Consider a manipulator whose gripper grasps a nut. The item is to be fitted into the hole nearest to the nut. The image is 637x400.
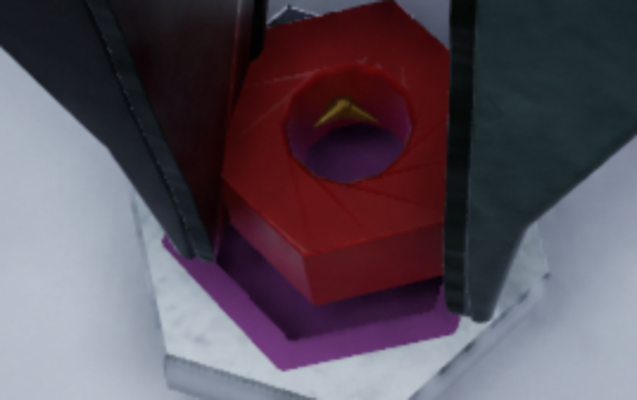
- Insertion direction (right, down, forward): [-0.08, 0.37, 0.92]
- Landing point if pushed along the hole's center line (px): [356, 194]
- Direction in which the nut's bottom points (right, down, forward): [0.04, 0.48, 0.88]

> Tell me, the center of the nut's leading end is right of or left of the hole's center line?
Right

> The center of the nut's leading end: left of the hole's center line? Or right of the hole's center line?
Right

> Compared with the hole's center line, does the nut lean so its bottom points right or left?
Right

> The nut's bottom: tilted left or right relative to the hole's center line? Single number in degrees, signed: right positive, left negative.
7

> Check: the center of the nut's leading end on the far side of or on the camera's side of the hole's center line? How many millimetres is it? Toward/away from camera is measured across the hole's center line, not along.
Far side, 1.9 mm

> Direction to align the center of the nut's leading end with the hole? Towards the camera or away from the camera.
Towards
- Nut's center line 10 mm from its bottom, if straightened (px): [362, 149]
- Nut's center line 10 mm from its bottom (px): [351, 139]
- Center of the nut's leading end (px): [358, 178]
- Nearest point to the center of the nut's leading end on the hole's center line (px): [336, 192]

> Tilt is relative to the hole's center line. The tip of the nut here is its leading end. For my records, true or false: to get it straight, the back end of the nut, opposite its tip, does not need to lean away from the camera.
True
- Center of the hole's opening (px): [334, 207]
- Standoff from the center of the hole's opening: 5.5 mm
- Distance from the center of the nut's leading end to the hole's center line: 3.0 mm
